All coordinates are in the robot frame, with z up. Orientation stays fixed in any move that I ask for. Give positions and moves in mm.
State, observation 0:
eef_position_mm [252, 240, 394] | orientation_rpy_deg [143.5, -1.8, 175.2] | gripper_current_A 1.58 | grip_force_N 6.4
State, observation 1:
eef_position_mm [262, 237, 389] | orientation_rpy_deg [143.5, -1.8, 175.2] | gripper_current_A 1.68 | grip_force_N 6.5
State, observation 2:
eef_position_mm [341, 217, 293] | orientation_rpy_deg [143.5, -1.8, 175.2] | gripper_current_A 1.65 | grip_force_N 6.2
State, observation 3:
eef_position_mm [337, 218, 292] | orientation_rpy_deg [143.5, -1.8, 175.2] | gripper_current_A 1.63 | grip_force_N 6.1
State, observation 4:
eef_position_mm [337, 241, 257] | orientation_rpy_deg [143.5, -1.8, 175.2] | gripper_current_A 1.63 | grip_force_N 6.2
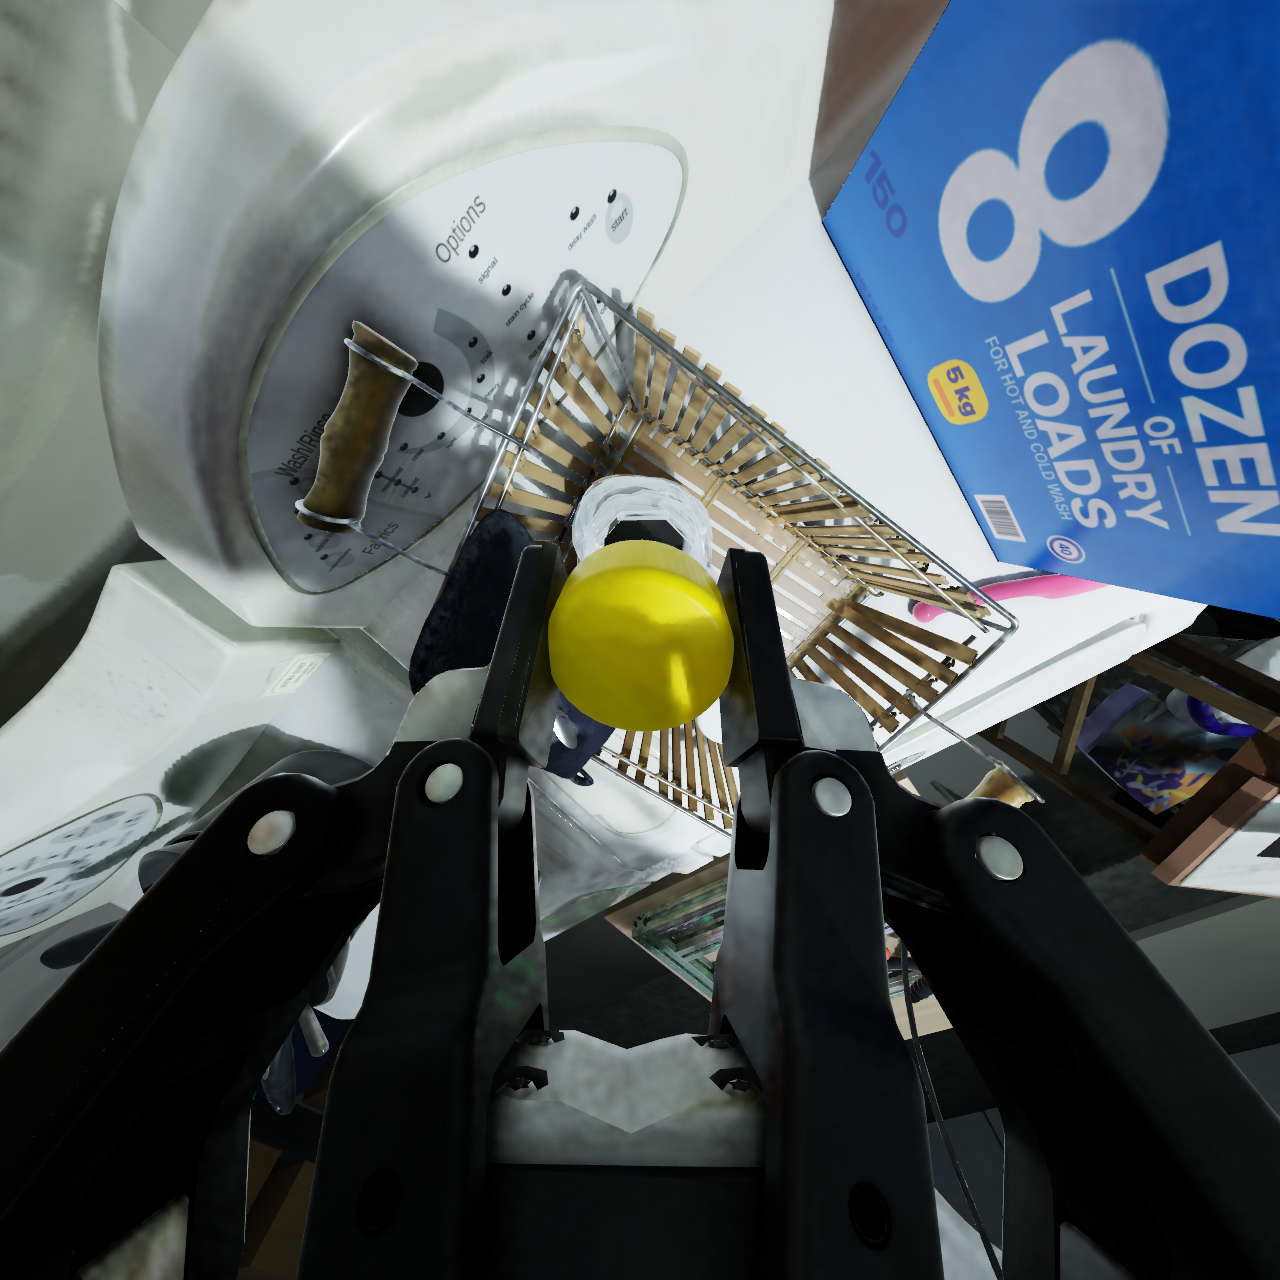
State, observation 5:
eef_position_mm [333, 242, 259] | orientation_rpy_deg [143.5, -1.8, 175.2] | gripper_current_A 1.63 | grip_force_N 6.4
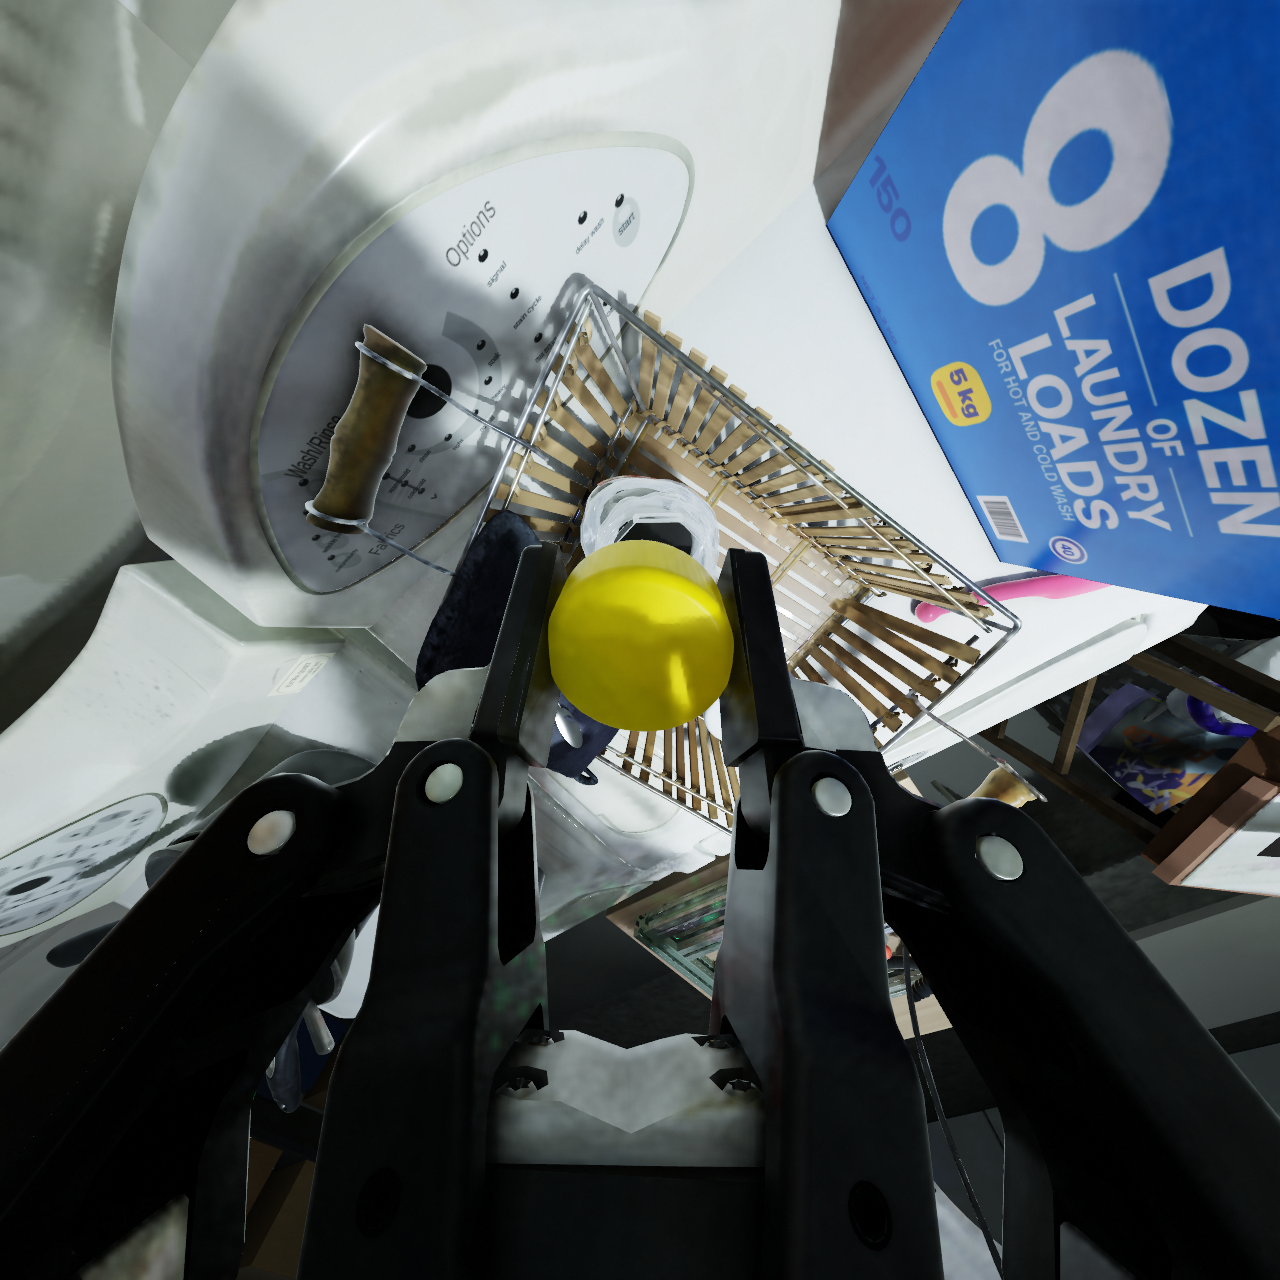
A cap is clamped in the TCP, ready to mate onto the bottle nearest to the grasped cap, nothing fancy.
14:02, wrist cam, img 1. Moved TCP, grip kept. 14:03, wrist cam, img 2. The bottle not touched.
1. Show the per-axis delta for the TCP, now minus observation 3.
[-4, 24, -33]
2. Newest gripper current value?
1.63 A
